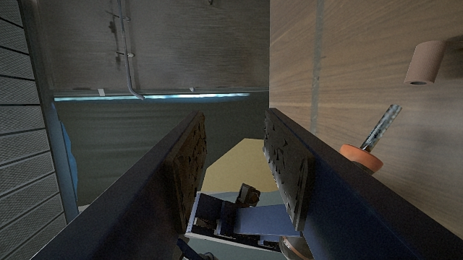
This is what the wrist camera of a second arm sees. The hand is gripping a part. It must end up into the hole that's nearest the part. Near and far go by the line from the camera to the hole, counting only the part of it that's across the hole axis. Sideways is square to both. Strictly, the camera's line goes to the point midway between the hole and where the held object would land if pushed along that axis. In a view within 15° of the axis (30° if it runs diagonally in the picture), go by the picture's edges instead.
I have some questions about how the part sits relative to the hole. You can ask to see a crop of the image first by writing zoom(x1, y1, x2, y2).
zoom(360, 50, 460, 150)
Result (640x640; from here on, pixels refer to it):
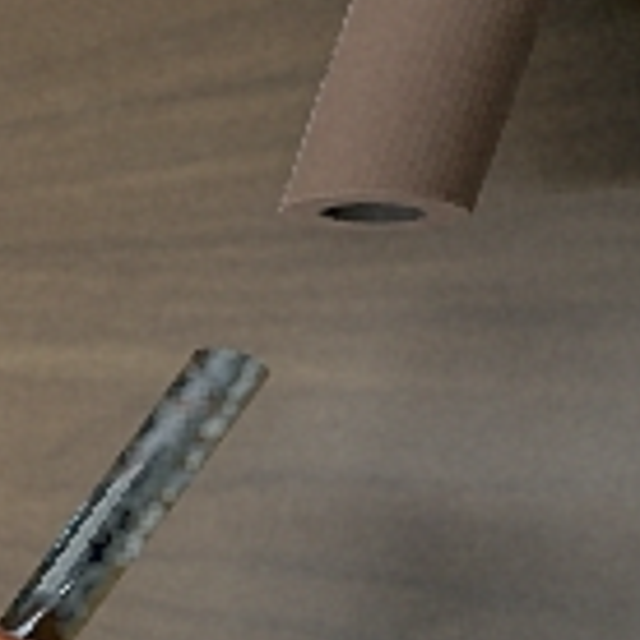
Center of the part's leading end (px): (232,362)
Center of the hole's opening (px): (370,213)
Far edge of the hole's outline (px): (366,222)
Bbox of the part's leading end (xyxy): [194, 346, 271, 378]
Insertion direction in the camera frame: [0.22, -0.97, -0.12]
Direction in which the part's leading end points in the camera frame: [0.53, -0.84, -0.09]
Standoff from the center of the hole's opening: 21 mm
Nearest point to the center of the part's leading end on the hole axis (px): (313,373)
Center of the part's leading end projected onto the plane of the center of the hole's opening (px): (285,208)
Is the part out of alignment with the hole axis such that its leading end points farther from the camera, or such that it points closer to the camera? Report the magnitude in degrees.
15° farther
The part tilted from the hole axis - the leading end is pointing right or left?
Right
